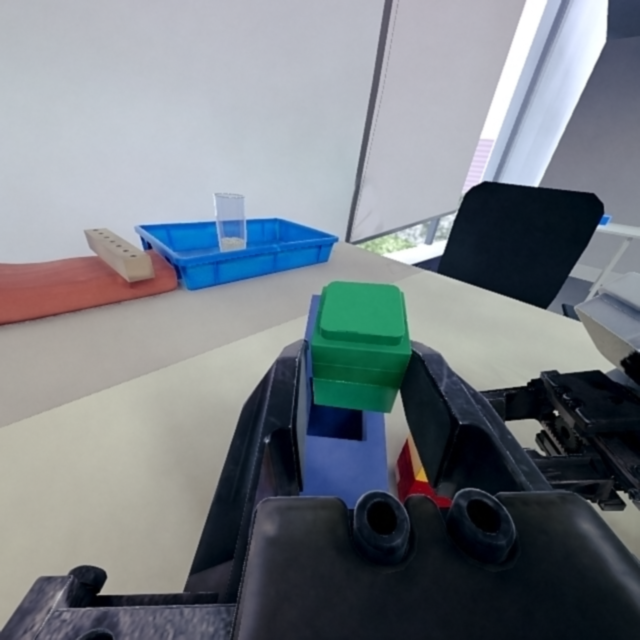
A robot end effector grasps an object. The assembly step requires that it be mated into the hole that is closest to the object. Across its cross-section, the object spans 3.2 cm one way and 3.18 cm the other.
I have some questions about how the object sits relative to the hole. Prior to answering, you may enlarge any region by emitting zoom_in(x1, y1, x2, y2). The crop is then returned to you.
zoom_in(270, 250, 510, 490)
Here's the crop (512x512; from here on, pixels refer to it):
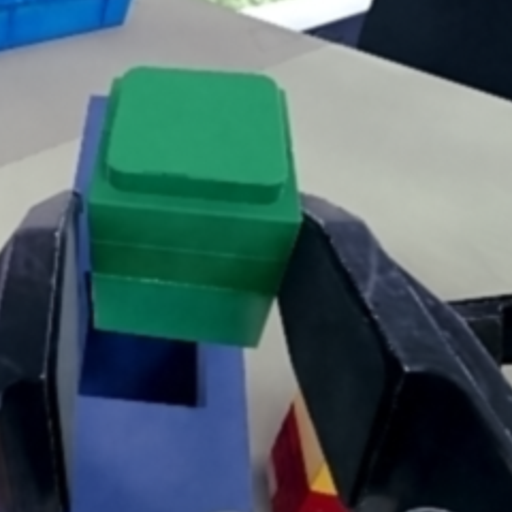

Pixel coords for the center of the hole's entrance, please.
(140, 333)

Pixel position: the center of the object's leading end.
(179, 270)

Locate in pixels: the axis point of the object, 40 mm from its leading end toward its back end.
(195, 132)

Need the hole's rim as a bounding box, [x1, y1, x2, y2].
[65, 270, 207, 408]

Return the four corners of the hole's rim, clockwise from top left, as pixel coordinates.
(83, 270), (205, 280), (207, 408), (65, 394)

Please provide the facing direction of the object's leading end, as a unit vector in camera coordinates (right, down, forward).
[0.02, 0.72, 0.69]

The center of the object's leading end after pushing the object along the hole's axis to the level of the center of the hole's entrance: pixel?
(171, 331)

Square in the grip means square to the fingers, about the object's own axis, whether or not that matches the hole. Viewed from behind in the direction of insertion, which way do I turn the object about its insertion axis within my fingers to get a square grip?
Anticlockwise

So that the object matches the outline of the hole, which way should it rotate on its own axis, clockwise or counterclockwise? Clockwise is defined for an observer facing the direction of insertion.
counterclockwise

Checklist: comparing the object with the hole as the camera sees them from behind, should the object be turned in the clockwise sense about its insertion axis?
No

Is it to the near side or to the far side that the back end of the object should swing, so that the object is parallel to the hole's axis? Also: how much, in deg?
near side, 4°

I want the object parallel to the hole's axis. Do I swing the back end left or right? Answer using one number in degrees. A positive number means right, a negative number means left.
0

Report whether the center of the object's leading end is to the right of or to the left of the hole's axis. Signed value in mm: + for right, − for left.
8

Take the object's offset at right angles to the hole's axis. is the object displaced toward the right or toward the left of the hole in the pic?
toward the right

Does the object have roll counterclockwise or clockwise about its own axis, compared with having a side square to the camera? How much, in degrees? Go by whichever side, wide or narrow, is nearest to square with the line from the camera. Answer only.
counterclockwise, 2°

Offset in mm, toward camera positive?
-1 mm

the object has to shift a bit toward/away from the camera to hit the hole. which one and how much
toward, 1 mm
